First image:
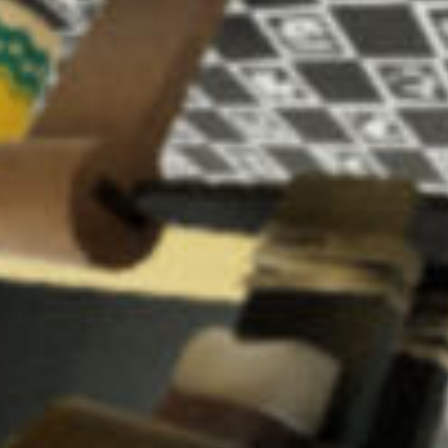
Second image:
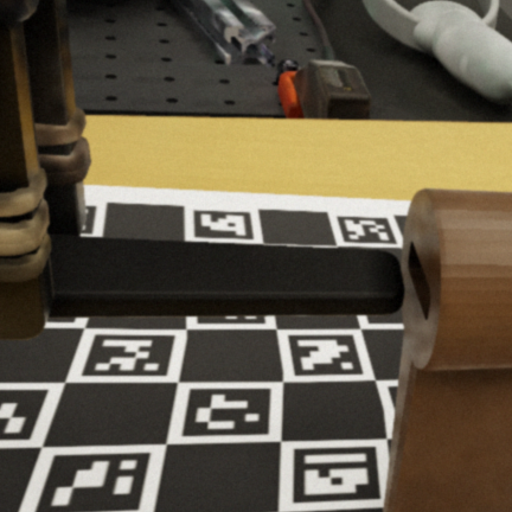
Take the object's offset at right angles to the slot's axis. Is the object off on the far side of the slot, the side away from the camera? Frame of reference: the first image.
Yes

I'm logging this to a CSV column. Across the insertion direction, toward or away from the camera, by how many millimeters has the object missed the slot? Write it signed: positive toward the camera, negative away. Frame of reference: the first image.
-4.9

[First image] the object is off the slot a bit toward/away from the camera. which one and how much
away, 4.9 mm

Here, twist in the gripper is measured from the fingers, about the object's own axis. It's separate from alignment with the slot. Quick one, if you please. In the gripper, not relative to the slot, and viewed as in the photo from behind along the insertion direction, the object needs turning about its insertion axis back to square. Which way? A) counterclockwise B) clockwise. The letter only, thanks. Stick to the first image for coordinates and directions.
A

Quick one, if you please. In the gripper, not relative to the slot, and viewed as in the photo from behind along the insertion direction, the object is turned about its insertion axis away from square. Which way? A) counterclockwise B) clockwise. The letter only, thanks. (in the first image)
B

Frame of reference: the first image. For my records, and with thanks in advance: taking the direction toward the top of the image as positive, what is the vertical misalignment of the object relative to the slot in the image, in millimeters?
+0.8 mm

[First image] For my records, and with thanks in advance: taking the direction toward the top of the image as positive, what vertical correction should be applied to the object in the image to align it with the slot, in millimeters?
-0.8 mm

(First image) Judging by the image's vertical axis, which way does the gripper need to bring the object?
Down
